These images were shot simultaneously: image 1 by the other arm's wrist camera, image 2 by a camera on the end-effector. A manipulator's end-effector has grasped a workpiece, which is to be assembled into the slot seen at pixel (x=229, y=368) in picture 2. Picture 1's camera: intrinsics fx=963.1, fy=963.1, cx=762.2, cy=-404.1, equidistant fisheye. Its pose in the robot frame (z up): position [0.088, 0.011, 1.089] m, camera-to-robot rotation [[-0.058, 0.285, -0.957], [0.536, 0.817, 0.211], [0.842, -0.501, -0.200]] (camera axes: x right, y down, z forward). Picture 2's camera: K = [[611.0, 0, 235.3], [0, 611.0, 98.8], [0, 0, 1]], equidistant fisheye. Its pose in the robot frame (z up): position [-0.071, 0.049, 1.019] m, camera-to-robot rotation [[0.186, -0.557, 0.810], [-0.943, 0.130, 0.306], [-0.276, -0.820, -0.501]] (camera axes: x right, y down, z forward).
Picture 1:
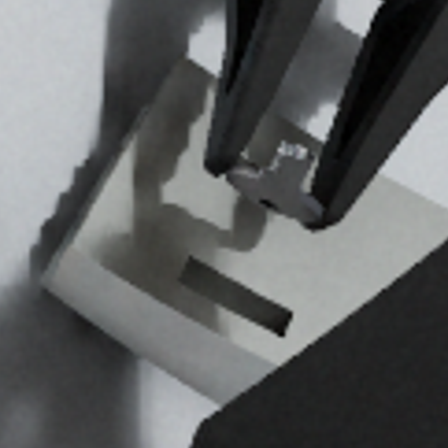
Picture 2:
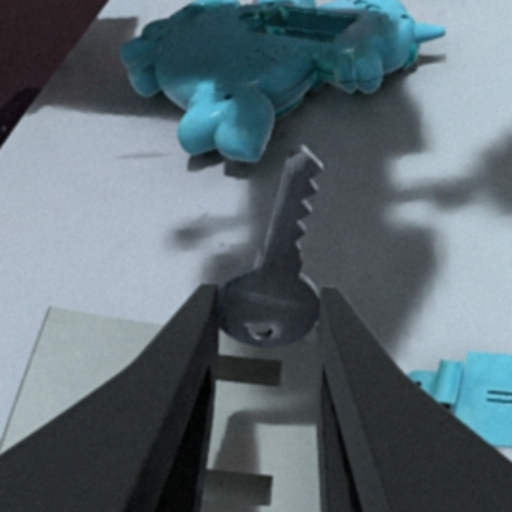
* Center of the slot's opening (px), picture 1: (236, 297)
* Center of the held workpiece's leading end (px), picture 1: (268, 204)
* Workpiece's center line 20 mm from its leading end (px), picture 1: (282, 182)
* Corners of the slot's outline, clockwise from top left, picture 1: (189, 255), (293, 311), (284, 339), (177, 281)
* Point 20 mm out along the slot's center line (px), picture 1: (263, 271)
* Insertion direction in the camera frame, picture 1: [-0.62, 0.74, 0.25]
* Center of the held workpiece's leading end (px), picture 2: (256, 343)
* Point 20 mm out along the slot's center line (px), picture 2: (232, 323)
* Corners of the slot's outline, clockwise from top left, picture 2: (180, 349), (282, 360), (280, 387), (175, 374)
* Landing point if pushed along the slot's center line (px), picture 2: (247, 407)
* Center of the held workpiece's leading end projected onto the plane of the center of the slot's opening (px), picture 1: (229, 249)

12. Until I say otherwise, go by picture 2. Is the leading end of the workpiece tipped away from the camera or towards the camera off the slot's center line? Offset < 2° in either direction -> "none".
Towards

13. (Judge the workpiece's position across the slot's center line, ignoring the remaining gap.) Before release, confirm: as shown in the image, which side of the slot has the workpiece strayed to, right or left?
Right

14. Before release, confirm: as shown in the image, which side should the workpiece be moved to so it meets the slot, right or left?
Left

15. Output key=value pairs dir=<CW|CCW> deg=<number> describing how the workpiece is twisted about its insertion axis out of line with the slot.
dir=CCW deg=2

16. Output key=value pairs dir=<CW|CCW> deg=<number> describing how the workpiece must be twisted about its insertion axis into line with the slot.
dir=CW deg=2

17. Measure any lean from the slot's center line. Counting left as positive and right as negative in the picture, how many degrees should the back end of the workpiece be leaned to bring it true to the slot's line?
6°

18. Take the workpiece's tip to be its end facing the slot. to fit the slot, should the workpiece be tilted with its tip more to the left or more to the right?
right

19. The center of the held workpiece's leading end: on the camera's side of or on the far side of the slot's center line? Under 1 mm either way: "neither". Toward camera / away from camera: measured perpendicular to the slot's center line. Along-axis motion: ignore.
Camera's side

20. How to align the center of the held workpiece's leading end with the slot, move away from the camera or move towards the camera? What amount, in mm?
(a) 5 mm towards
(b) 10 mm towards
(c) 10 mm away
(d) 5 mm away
c

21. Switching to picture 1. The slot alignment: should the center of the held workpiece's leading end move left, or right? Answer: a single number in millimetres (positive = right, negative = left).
6

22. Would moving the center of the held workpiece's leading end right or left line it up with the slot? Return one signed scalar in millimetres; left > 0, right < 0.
-6
